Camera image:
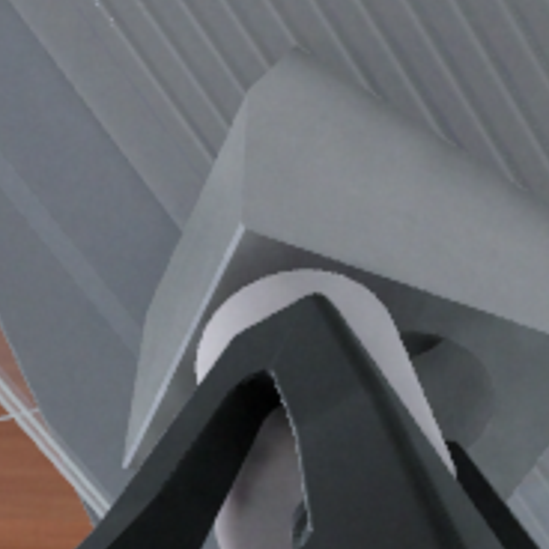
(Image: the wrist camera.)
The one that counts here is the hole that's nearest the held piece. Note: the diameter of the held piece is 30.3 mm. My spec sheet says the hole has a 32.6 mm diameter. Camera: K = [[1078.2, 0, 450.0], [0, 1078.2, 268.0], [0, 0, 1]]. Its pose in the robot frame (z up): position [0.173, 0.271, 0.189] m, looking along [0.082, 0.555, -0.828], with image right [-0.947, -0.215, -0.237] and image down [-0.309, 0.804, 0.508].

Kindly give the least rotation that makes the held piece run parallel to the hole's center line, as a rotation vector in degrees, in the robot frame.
[-7, 7, -3]
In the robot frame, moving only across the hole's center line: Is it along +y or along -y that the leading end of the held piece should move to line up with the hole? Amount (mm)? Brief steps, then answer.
Move right ≈ 15.3 mm, along [-0.91, -0.22, -0.36]
Move to the far side ≈ 18.1 mm, along [-0.20, 0.98, -0.08]
y: 15.3 × -0.22 + 18.1 × 0.98 = 14.4 mm
So: +y, 14.4 mm
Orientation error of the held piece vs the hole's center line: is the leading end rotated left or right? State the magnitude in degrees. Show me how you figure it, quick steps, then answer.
Leading end at [297, 353]
10 mm back along its center line: [307, 390]
If it were straight, that would be at [298, 397]
The difference has a component of 9.9 px right
At about 6.99 px/mm, that's 9.9 / 6.99 = 1.4 mm
Its back end leans asin(1.4 / 10) = 8° that way, so its leading end points left
So: left, 8°
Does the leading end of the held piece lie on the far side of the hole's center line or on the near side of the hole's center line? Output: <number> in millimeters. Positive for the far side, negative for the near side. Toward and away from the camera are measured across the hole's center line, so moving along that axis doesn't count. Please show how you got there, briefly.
Leading end at [297, 353], hole at [398, 407]
Gap along the axis ≈ 5.2 mm
Pushed straight in, it lands at [297, 331]
Its miss has a component of 84.4 px to the near side
Scale that way ≈ 4.66 px/mm
Offset = 84.4 / 4.66 = 18.1 mm
So: -18.1
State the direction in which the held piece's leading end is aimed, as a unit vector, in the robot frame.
[0.47, 0.14, -0.87]
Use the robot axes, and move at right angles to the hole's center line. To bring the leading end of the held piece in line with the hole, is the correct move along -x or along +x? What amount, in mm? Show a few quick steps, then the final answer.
Move right ≈ 15.3 mm, along [-0.91, -0.22, -0.36]
Move to the far side ≈ 18.1 mm, along [-0.20, 0.98, -0.08]
x: 15.3 × -0.91 + 18.1 × -0.2 = -17.5 mm
So: -x, 17.5 mm
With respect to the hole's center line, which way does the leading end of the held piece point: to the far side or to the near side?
far side
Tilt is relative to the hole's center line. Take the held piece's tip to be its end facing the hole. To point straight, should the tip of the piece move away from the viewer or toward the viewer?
toward
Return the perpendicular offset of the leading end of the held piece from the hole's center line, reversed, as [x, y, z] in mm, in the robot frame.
[-17.6, 14.3, -6.9]
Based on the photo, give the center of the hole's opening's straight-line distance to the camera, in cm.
18.2 cm
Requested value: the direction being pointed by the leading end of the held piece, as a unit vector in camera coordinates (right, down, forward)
[-0.26, -0.48, 0.84]
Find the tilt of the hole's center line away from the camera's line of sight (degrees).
44°
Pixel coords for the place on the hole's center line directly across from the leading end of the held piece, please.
[401, 429]
